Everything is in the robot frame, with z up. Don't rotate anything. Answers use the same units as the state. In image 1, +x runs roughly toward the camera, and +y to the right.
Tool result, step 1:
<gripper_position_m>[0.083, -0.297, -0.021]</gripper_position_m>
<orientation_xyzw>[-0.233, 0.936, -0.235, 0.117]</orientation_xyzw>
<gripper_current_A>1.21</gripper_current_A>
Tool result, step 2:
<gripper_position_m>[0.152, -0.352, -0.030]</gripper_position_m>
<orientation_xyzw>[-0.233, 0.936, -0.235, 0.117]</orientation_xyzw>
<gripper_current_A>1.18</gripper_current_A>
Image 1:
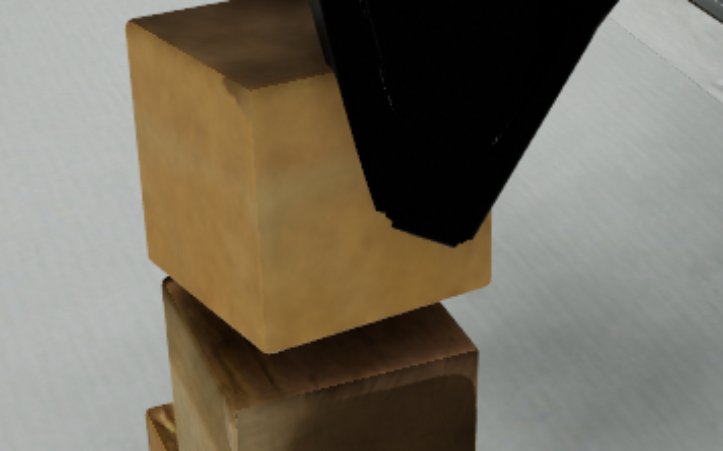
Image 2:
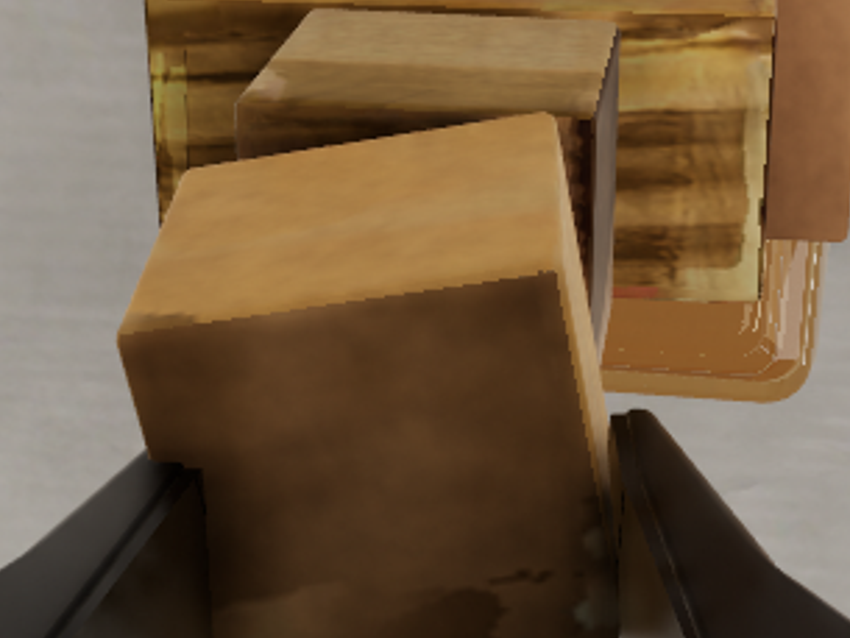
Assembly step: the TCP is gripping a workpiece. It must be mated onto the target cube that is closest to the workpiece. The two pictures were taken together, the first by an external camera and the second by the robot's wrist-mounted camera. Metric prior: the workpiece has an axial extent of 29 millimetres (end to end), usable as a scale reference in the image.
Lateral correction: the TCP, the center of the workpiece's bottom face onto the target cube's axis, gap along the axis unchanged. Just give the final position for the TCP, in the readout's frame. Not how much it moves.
[0.152, -0.352, -0.030]
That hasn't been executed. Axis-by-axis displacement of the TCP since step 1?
[0.069, -0.055, -0.009]
